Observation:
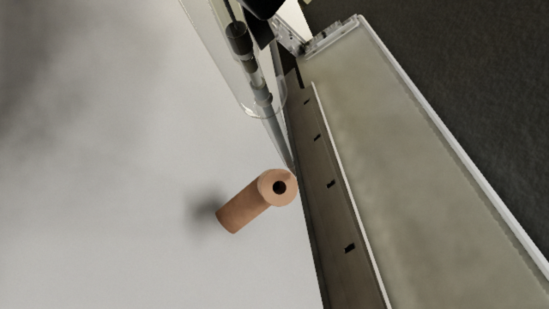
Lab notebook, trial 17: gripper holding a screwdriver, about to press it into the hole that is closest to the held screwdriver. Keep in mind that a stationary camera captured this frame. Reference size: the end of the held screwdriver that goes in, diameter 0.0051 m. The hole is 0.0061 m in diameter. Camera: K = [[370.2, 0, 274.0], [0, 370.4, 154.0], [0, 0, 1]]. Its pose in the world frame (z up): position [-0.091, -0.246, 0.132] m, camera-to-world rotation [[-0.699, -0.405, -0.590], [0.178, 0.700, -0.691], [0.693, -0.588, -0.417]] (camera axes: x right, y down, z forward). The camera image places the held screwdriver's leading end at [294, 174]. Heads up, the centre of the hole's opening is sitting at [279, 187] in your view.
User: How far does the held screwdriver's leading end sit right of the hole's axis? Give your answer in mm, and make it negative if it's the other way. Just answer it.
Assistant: 6.4
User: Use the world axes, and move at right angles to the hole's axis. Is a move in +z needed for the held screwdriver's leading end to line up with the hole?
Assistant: no
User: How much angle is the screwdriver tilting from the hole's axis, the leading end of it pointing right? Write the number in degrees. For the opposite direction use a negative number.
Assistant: 15
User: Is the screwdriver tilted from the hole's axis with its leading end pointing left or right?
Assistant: right
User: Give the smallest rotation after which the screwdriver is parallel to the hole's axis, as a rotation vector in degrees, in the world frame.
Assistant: [-9, -9, 22]
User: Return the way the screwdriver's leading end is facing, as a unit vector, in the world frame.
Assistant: [-0.81, -0.34, -0.47]
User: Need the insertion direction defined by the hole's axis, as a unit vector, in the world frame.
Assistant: [-0.54, -0.68, -0.50]
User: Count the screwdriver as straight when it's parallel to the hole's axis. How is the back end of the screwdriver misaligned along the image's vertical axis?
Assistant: Tilted up
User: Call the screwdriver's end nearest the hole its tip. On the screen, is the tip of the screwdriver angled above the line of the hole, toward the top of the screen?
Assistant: No
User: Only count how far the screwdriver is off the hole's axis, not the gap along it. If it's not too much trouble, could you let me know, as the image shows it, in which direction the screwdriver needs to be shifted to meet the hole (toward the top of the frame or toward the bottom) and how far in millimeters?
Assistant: Toward the bottom of the frame, 5.9 mm
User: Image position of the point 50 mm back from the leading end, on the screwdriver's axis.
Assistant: [273, 123]
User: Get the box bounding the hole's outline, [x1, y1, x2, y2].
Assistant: [272, 180, 286, 194]
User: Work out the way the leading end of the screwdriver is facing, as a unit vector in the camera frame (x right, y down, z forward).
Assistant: [0.18, 0.37, 0.91]
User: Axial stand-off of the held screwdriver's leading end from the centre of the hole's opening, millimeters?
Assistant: Hard to tell from nearly end-on: probably 0 to 11 mm. A side view would help.
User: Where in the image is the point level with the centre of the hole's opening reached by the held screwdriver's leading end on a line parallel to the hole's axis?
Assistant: [293, 174]
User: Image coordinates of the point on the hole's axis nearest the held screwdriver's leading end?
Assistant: [279, 187]
